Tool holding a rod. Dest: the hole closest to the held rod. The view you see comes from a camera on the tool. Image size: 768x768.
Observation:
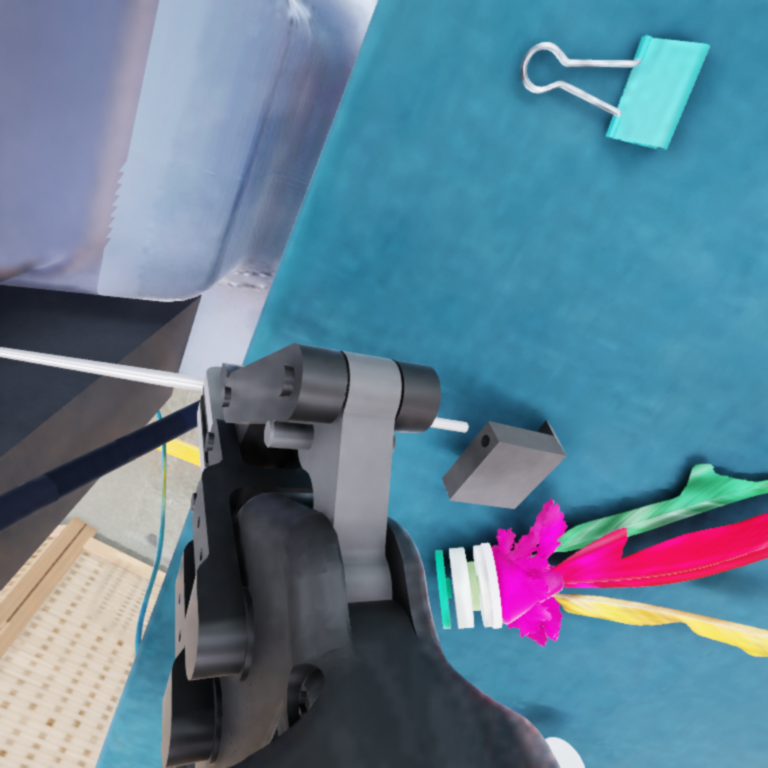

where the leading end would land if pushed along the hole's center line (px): [477, 429]
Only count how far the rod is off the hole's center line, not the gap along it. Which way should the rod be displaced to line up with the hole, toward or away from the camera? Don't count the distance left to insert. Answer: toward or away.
toward
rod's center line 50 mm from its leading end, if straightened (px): [362, 405]
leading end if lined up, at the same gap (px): [474, 438]
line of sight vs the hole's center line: 50°
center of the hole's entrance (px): [485, 440]
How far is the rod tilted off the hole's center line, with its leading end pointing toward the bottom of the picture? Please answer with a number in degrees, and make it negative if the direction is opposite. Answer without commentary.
-2
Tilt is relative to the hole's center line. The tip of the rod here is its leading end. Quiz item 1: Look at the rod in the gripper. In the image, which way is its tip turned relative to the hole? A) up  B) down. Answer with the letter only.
A
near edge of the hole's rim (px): [489, 441]
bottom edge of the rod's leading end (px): [465, 432]
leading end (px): [466, 427]
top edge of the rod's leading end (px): [467, 422]
